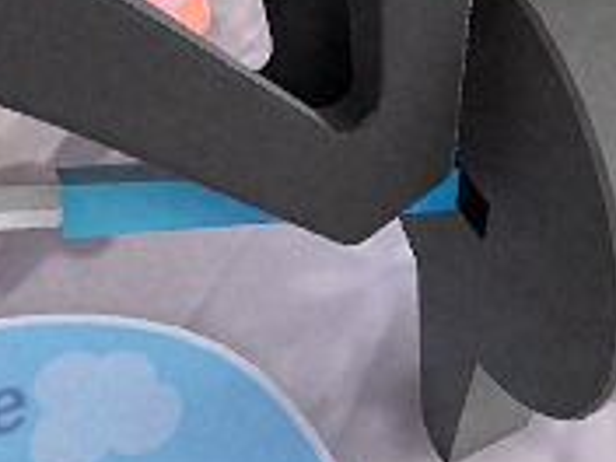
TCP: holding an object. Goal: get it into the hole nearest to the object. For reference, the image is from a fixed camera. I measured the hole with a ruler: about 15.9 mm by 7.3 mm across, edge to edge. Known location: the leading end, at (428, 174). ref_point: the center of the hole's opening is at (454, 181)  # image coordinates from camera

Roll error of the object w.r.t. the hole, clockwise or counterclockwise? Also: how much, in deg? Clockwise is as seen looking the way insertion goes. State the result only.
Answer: counterclockwise, 27°
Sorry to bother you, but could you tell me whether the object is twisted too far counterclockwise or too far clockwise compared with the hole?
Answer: Counterclockwise
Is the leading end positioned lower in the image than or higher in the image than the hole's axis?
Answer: higher
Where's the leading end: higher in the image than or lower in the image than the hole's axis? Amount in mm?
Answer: higher, 1.9 mm
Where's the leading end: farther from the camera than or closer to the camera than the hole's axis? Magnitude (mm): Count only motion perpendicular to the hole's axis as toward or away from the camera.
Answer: closer, 0.6 mm
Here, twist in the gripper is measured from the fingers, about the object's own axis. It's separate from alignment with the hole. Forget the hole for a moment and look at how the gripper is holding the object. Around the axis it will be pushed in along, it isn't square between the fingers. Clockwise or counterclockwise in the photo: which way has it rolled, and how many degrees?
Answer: counterclockwise, 12 degrees
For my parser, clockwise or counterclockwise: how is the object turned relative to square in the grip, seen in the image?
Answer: counterclockwise
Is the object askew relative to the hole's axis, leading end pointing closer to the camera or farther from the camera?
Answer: farther
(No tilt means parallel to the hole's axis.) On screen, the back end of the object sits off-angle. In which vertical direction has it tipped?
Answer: Up
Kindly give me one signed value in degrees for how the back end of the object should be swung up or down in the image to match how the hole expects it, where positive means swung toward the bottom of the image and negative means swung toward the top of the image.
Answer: +13°
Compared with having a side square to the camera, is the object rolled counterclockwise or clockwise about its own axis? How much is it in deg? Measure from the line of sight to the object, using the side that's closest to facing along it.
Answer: clockwise, 17°
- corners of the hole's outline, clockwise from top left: (427, 121), (489, 205), (483, 244), (426, 162)
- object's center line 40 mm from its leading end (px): (54, 200)
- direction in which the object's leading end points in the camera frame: [0.86, -0.06, 0.50]
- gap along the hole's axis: 3.3 mm
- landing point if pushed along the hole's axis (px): (451, 166)
